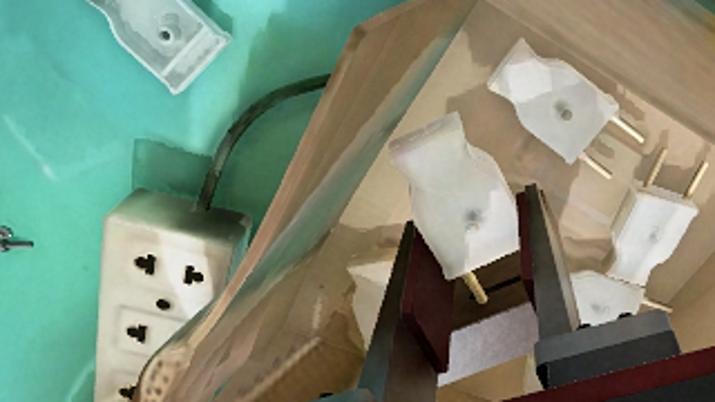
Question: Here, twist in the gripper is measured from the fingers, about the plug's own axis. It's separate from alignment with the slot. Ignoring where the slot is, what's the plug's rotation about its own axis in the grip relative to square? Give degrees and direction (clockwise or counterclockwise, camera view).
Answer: 8° counterclockwise
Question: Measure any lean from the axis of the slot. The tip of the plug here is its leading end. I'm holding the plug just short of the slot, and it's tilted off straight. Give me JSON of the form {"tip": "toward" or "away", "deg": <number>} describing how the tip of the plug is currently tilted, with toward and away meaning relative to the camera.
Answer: {"tip": "away", "deg": 9}
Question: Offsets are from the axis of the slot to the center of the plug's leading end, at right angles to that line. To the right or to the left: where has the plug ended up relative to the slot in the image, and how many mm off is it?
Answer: To the right, 2.3 mm
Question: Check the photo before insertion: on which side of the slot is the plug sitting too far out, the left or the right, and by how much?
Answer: The right, 2.3 mm
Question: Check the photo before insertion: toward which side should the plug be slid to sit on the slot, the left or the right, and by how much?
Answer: The left, 2.3 mm
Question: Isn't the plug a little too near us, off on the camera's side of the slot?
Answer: Yes
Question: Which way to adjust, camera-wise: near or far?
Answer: Far.
